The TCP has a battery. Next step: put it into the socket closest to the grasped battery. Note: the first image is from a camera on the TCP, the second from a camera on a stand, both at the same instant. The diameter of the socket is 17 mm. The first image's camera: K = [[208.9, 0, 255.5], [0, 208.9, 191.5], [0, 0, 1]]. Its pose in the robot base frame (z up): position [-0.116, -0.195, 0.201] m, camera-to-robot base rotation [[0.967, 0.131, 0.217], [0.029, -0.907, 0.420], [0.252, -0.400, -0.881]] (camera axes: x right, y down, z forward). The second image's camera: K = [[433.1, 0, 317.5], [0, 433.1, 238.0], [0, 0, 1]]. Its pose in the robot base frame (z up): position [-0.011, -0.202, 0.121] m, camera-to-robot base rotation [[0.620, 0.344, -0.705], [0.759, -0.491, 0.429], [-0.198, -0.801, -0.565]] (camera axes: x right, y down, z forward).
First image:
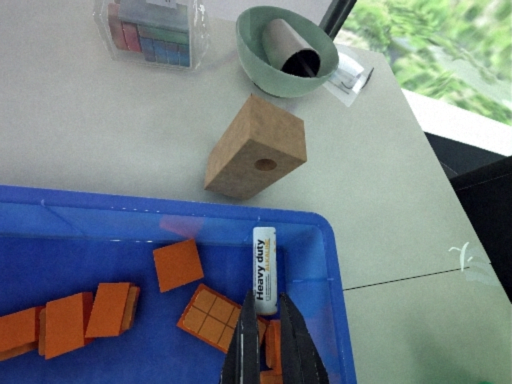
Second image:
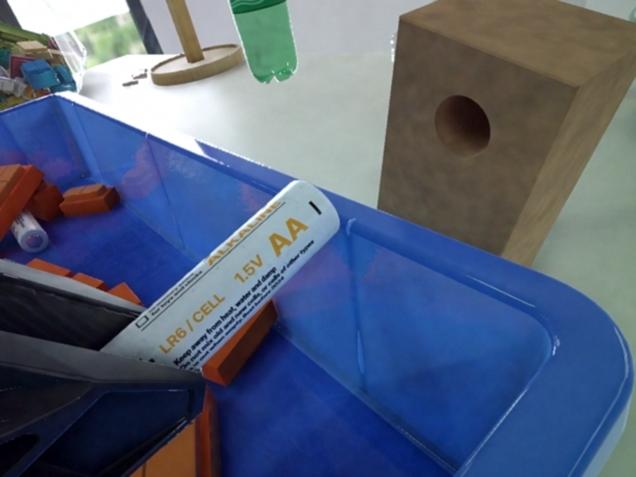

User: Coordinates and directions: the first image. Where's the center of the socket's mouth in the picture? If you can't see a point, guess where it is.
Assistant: (265, 165)
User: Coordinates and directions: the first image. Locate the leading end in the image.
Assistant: (264, 227)
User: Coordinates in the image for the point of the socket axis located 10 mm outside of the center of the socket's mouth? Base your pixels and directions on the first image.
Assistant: (265, 176)
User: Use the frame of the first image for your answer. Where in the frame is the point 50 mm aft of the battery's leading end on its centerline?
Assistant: (265, 313)
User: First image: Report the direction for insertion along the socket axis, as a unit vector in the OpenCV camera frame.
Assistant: [0.03, -0.91, 0.42]
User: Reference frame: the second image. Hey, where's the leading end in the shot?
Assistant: (316, 205)
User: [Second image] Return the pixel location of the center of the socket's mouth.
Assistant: (461, 127)
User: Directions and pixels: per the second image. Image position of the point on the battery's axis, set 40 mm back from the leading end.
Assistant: (166, 345)
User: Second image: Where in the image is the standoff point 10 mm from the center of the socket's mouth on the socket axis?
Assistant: (436, 142)
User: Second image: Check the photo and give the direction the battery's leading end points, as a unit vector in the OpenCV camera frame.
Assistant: [0.66, -0.65, 0.38]
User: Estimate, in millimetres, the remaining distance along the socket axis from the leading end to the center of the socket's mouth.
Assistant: 49 mm
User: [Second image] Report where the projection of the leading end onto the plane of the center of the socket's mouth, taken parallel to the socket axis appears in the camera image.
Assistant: (458, 119)
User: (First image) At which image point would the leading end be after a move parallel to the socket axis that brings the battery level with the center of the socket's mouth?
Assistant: (265, 163)
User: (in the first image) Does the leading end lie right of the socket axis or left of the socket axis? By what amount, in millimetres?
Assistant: 0 mm
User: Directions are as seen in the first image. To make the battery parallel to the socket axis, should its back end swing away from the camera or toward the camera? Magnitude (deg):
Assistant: toward, 11°
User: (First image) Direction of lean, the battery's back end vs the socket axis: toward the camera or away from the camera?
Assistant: away
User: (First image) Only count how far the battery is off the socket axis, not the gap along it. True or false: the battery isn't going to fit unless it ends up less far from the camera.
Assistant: False
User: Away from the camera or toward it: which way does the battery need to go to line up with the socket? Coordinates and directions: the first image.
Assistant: away
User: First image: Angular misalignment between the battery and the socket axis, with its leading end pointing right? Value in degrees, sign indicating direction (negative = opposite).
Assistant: -1
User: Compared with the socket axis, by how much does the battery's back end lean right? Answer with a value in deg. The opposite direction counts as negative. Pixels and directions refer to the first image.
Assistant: 1
